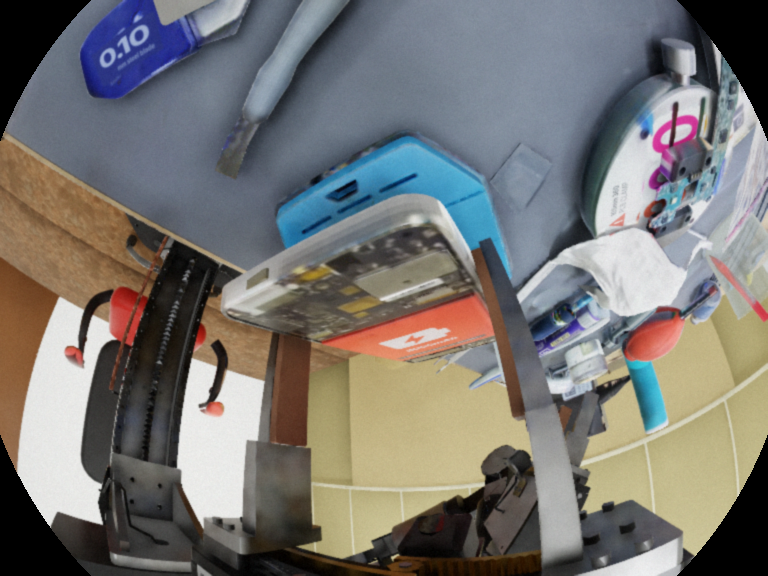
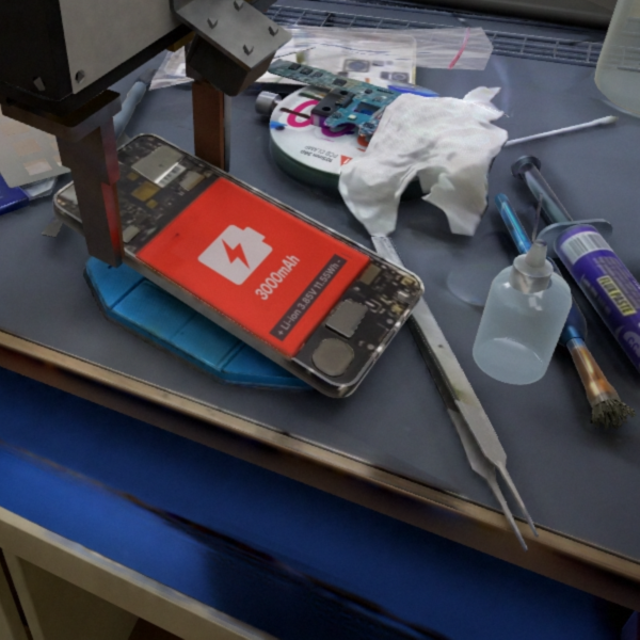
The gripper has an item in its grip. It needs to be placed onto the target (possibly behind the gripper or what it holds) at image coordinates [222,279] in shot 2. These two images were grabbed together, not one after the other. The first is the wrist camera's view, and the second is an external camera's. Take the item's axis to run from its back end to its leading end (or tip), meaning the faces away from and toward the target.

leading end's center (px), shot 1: (416, 315)
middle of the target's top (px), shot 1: (411, 273)
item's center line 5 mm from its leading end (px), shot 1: (418, 326)
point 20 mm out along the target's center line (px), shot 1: (417, 310)
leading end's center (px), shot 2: (227, 252)
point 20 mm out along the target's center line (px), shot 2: (222, 246)
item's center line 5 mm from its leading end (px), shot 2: (229, 244)
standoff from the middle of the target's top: 20.2 mm
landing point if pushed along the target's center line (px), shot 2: (227, 285)
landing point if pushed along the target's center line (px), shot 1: (411, 279)
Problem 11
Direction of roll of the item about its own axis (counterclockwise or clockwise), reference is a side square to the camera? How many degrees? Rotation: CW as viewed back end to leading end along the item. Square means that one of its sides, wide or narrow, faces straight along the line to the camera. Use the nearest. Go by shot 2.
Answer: clockwise, 25°
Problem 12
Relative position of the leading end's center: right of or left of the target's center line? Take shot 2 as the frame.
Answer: right
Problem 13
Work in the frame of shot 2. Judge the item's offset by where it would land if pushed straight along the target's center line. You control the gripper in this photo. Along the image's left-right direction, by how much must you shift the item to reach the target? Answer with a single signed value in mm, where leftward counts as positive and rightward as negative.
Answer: +2.2 mm
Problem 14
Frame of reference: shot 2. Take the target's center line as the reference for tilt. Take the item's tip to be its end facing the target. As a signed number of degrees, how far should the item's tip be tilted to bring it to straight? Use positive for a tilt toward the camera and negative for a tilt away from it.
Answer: +7°
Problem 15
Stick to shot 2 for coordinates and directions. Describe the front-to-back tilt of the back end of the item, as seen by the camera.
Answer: Leaning toward the camera
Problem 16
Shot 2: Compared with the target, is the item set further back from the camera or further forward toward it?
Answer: Further forward
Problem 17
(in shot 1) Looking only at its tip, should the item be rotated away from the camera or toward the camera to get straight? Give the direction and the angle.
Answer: Away from the camera, 10°
